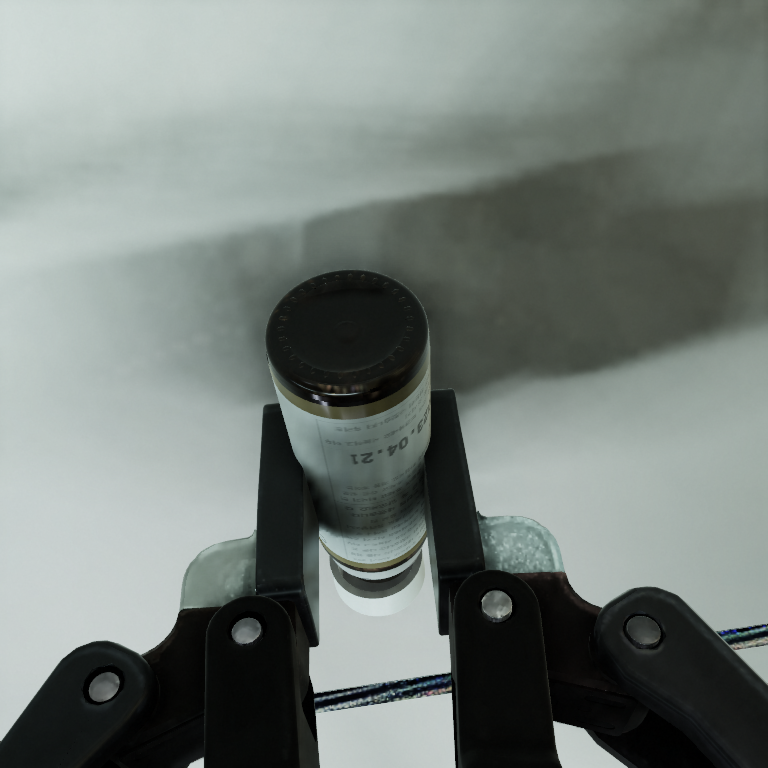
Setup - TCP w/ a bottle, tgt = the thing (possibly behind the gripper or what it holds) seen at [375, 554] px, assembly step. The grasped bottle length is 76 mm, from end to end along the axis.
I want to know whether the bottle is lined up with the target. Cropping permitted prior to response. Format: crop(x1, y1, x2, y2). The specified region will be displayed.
crop(190, 290, 550, 650)
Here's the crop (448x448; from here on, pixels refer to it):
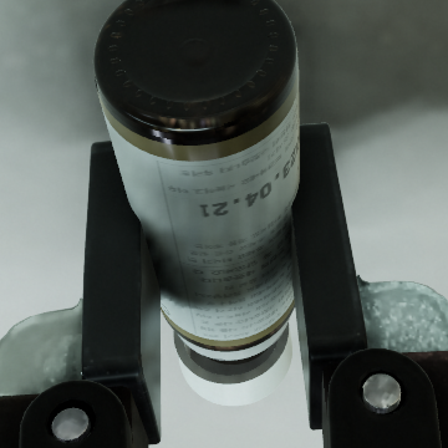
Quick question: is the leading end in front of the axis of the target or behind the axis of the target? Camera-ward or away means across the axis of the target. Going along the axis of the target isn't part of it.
in front
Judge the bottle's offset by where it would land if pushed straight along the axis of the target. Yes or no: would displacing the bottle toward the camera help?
No
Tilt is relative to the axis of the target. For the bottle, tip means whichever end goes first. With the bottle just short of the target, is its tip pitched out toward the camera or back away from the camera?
Back away from the camera
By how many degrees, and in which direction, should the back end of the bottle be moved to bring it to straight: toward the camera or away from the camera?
4.6°, away from the camera
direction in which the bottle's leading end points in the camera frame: [0.05, 0.59, 0.80]
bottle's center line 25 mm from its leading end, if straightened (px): (217, 245)
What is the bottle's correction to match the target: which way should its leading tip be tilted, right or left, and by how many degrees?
Right, 1.6 degrees
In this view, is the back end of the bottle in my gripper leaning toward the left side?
No
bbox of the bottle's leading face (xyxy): [187, 280, 278, 365]
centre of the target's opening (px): (230, 329)
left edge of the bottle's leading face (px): (188, 331)
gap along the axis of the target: 0.55 cm
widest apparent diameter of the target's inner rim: 98 px
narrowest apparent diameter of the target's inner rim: 87 px
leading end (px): (233, 321)
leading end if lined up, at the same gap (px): (227, 315)
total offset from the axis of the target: 0.17 cm
